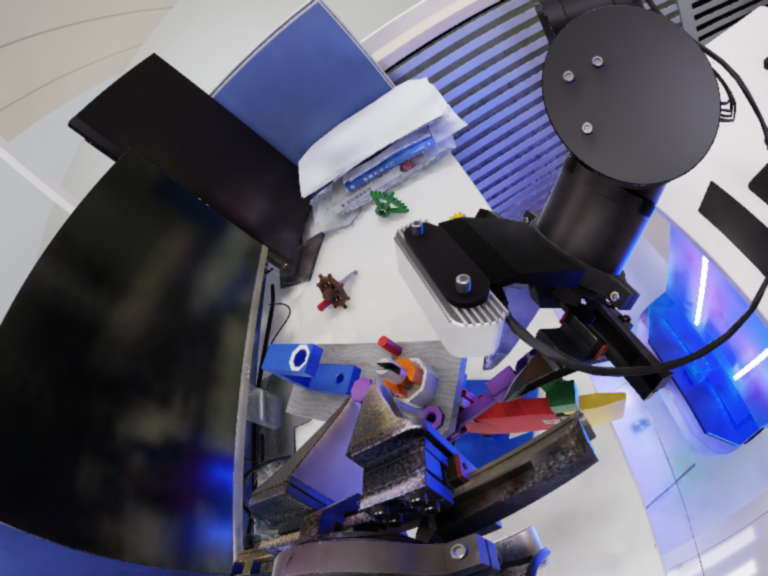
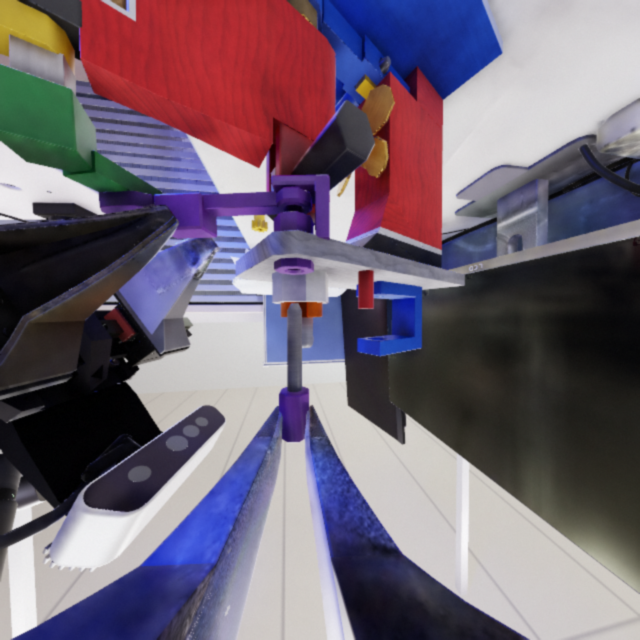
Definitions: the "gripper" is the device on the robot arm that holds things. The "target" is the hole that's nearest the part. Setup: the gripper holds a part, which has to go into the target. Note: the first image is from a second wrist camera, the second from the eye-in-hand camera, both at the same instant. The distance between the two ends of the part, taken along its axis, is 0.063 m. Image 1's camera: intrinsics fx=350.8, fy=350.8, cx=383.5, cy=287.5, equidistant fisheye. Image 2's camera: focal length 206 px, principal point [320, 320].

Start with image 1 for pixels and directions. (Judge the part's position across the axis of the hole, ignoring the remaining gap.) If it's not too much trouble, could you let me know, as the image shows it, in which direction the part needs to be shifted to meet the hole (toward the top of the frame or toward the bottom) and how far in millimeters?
Toward the top of the frame, 1.4 mm

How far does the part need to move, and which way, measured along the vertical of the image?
1.4 mm toward the top

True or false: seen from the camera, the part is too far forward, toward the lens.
True
